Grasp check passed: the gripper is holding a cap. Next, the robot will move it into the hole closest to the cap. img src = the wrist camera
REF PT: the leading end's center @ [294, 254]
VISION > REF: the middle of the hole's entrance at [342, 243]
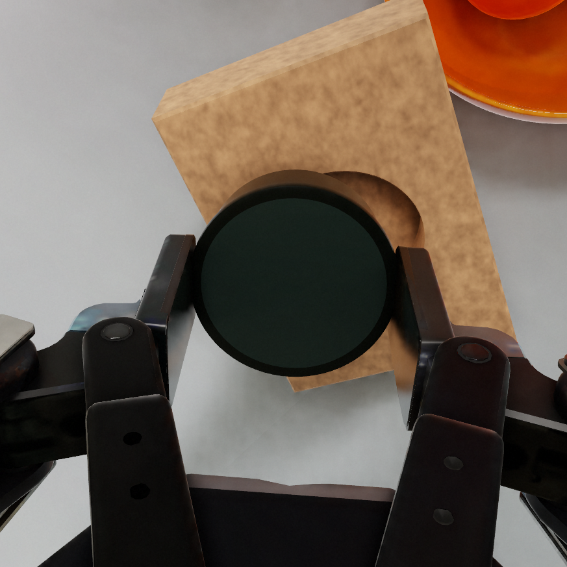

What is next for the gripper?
Swing the cap's back end 12.7 degrees away from the camera, pivoting on its leading end. Move the cap 12 mm right and 8 mm away from the camera. Then guide it straight in.
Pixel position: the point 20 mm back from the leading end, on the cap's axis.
[292, 287]
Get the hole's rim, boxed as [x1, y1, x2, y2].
[262, 171, 424, 306]
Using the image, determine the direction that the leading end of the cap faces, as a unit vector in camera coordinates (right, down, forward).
[0.10, -0.38, 0.92]
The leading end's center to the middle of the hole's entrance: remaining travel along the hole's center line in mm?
19 mm
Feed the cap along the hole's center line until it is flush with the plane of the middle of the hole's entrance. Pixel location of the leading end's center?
[297, 216]
